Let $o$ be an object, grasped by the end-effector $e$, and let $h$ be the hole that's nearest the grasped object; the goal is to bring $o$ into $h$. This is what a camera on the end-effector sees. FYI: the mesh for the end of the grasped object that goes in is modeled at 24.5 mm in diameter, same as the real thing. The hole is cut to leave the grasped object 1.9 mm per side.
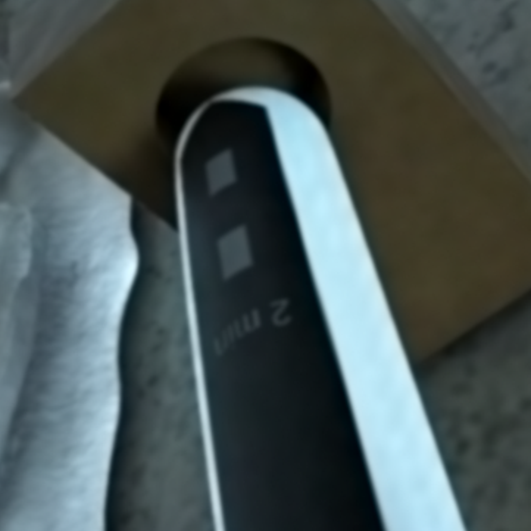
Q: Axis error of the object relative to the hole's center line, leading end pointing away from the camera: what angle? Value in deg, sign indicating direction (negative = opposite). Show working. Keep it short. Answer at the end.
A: If it were straight, the object would be seen about 36° from end-on
It's seen about 31° from end-on
Its tail end leans 36 - 31 = 5° closer to the camera, so its leading end points farther from the camera
So: 5
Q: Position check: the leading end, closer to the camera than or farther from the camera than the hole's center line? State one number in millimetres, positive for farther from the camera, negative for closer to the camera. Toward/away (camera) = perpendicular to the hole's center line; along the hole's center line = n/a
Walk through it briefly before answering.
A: Leading end at (251, 152), hole at (244, 118)
Gap along the axis ≈ 6.9 mm
Pushed straight in, it lands at (245, 126)
Its miss has a component of 8.5 px farther from the camera
Scale that way ≈ 5.38 px/mm
Offset = 8.5 / 5.38 = 1.6 mm
So: 1.6
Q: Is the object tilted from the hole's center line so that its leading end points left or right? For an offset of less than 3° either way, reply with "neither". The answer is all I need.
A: neither
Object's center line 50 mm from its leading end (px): (296, 360)
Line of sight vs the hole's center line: 34°
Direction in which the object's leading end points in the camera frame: [-0.11, -0.65, 0.75]
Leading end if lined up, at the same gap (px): (250, 143)
